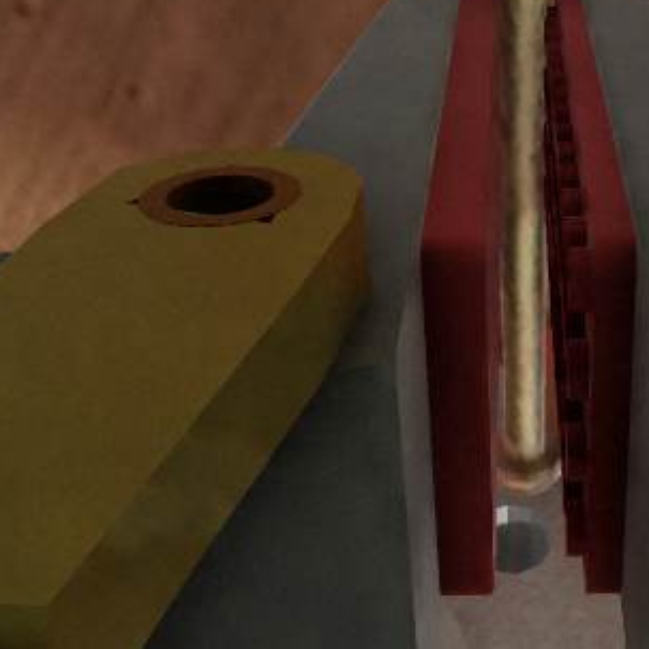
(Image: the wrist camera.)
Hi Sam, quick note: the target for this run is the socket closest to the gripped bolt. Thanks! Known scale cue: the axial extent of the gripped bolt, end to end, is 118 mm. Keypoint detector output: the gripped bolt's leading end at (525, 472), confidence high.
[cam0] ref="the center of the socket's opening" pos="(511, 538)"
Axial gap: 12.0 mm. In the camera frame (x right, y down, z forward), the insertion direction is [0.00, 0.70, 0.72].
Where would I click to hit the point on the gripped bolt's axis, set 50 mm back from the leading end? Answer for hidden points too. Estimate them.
(521, 77)

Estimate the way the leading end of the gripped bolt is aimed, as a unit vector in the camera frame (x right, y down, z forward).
[0.01, 0.75, 0.66]

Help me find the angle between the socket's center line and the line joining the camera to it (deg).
36 degrees

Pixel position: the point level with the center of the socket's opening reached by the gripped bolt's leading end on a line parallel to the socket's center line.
(524, 534)

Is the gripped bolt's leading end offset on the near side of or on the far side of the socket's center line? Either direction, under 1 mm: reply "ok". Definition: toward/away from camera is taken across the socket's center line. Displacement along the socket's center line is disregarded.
ok

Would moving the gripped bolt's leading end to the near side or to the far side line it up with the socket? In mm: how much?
Near side, 0.7 mm

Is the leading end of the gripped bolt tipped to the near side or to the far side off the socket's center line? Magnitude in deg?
Near side, 5 degrees

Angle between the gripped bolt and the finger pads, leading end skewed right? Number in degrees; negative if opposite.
0
